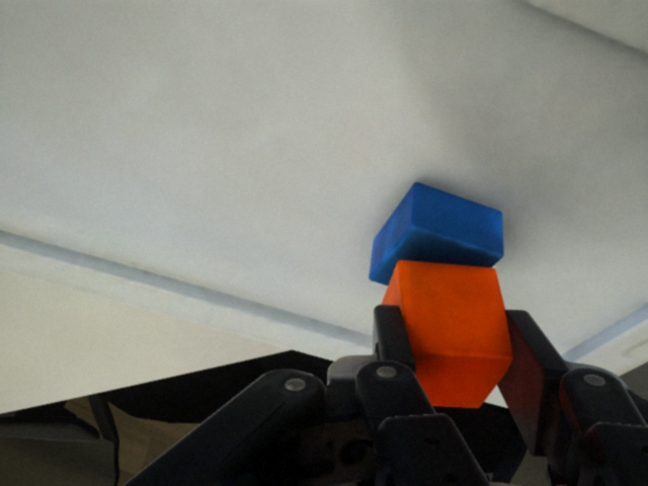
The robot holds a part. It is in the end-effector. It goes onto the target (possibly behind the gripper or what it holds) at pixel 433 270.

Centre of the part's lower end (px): (432, 292)
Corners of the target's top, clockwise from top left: (411, 226), (507, 257), (451, 307), (366, 281)
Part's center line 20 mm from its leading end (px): (441, 350)
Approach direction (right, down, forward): [0.14, -0.81, 0.58]
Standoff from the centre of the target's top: 0.006 m
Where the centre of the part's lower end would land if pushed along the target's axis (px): (433, 276)

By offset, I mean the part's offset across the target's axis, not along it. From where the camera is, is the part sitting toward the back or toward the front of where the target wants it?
back

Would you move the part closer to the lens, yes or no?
Yes

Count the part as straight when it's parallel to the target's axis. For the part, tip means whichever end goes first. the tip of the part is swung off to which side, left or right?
left

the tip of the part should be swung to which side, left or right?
right

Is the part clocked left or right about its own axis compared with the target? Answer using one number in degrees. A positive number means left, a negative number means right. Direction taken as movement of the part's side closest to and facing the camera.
11

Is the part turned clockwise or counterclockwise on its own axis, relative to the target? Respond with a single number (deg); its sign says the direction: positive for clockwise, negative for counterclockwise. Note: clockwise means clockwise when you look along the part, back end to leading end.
-11

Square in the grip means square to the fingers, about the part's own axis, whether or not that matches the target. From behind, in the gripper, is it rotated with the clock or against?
with

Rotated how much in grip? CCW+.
-8°

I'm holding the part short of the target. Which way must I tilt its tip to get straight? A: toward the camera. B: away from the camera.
A

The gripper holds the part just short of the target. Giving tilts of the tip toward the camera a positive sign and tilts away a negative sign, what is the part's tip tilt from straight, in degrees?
-4°

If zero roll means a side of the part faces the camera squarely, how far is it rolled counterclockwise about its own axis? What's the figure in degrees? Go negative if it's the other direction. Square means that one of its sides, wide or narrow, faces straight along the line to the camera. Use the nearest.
-21
